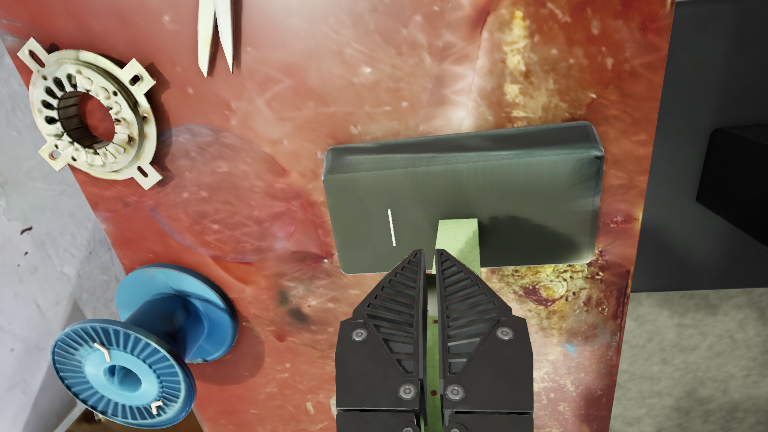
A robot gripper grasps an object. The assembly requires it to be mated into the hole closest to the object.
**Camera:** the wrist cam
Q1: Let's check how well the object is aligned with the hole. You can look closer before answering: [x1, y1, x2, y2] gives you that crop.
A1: [380, 260, 480, 360]
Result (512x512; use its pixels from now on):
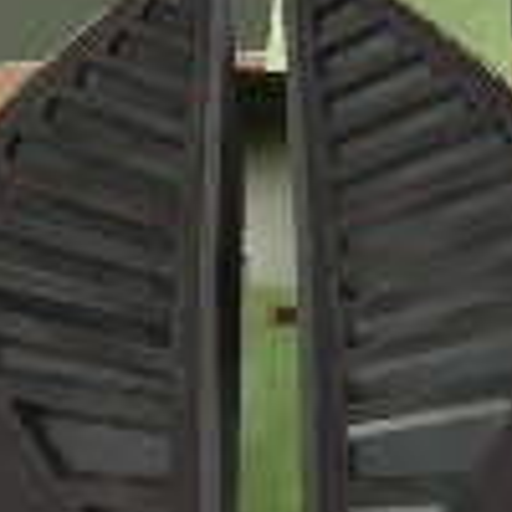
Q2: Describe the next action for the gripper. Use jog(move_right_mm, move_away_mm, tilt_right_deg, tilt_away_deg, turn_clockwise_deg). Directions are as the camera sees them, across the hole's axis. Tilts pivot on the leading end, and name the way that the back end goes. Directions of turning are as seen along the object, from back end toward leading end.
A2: jog(2.5, -0.8, -1, 22, -2)
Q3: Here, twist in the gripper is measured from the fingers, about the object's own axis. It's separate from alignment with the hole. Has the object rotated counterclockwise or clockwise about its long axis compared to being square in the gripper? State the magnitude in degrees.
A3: Unclear from this view: somewhere between 19° clockwise and 14° counterclockwise. I'd look again from closer, or from another side.
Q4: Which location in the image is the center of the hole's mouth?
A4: (307, 316)
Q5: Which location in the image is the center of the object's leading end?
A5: (277, 279)
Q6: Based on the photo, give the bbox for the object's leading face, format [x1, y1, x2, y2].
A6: [249, 270, 305, 288]
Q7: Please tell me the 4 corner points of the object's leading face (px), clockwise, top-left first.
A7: (251, 270), (305, 274), (304, 288), (249, 283)
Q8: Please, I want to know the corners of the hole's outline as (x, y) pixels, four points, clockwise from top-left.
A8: (275, 306), (341, 307), (340, 325), (273, 324)
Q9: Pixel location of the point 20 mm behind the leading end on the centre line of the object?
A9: (268, 171)
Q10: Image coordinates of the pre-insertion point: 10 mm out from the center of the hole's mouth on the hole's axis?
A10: (299, 234)
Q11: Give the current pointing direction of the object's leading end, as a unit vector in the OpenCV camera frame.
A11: [0.13, 0.68, 0.73]
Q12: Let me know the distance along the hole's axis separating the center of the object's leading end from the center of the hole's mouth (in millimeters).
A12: 4.1
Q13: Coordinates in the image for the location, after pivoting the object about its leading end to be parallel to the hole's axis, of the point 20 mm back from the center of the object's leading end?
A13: (260, 110)
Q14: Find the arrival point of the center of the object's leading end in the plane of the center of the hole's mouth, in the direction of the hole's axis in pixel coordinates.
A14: (281, 312)
